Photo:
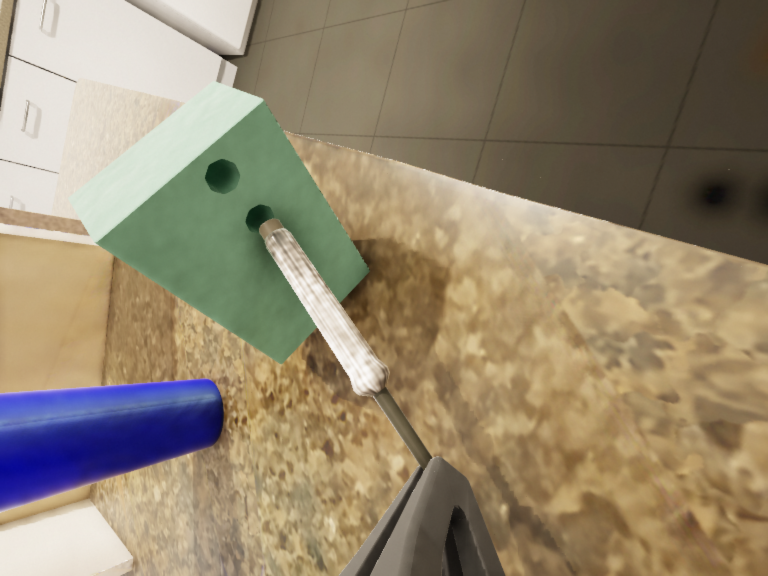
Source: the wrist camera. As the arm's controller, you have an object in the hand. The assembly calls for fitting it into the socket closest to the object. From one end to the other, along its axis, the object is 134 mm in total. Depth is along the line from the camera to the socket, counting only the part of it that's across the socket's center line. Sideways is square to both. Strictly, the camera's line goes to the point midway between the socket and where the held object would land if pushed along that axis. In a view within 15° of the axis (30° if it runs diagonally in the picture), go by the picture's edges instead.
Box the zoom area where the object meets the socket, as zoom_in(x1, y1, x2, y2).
zoom_in(220, 180, 340, 300)
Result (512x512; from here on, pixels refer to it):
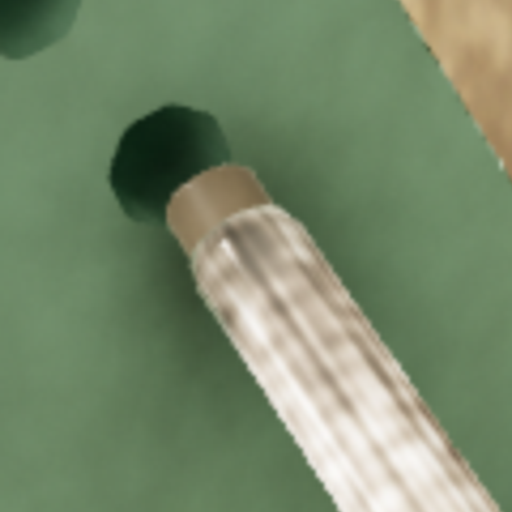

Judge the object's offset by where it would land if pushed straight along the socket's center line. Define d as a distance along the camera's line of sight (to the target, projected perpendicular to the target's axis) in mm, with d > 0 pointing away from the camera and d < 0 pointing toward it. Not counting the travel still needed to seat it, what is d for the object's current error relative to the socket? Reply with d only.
2

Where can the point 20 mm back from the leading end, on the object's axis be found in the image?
(324, 368)

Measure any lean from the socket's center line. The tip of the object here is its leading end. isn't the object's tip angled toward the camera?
yes

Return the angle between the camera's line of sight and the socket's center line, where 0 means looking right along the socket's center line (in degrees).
35

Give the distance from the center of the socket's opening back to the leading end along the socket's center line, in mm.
3

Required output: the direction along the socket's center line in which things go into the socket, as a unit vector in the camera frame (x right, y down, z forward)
[-0.68, -0.47, 0.57]

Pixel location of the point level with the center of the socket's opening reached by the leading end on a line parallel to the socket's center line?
(187, 176)

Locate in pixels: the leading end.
(204, 188)

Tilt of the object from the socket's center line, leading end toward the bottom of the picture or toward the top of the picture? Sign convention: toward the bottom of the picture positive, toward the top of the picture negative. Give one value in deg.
-18

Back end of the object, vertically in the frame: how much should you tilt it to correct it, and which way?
18°, up

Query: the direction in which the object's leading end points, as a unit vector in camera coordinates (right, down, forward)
[-0.57, -0.80, 0.20]

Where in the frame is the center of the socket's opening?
(171, 167)

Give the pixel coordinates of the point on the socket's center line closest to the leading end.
(188, 179)

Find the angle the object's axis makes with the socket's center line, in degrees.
29
